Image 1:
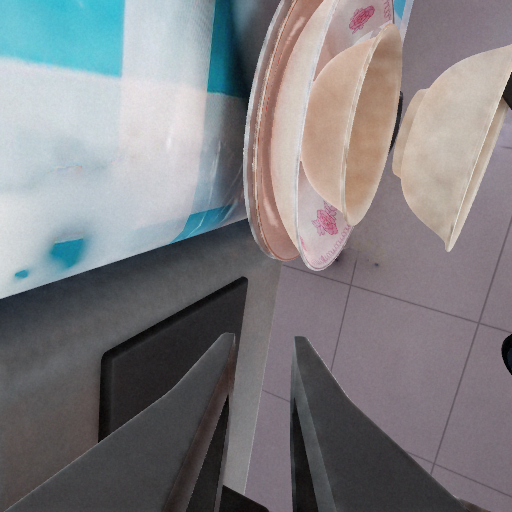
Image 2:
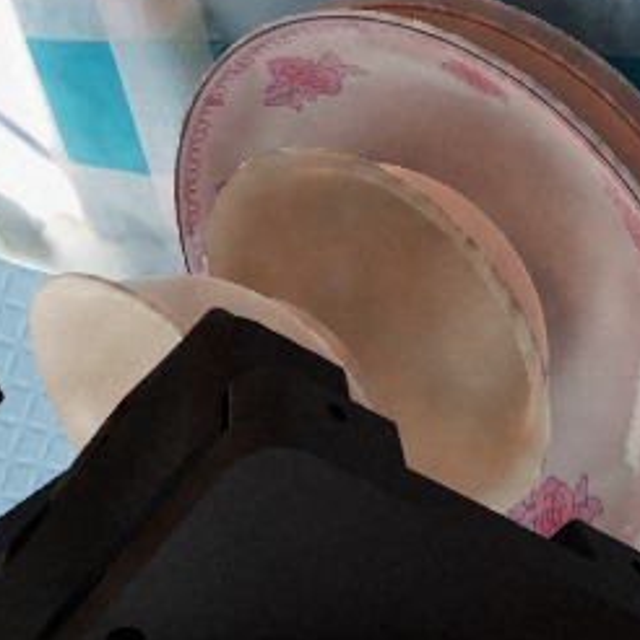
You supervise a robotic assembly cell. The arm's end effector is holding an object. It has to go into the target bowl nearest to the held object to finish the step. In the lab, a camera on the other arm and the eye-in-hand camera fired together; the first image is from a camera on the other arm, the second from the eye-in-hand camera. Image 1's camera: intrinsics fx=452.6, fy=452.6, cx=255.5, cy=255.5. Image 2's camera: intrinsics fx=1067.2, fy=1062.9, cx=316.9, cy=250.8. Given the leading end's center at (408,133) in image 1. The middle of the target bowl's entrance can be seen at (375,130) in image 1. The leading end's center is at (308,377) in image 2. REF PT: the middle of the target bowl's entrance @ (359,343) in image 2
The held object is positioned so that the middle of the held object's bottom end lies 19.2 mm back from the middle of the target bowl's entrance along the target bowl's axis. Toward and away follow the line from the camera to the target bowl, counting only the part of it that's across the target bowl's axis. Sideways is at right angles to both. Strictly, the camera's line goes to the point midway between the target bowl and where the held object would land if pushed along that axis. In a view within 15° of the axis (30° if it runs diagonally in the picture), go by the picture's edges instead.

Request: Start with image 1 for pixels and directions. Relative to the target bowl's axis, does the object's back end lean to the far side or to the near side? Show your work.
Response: If it were straight, the object would be seen about 82° from end-on
It's seen about 78° from end-on
Its back end leans 82 - 78 = 4° to the near side, so its leading end points to the far side
=> near side
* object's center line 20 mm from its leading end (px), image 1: (443,141)
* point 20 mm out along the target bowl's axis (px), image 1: (409,135)
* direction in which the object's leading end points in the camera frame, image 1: [-0.85, -0.33, 0.41]
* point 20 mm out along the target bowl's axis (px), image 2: (311,384)
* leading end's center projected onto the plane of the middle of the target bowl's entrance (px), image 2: (355,339)
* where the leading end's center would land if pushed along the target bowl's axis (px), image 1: (375,128)
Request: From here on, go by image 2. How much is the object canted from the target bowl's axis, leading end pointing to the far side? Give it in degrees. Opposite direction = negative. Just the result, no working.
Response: -5
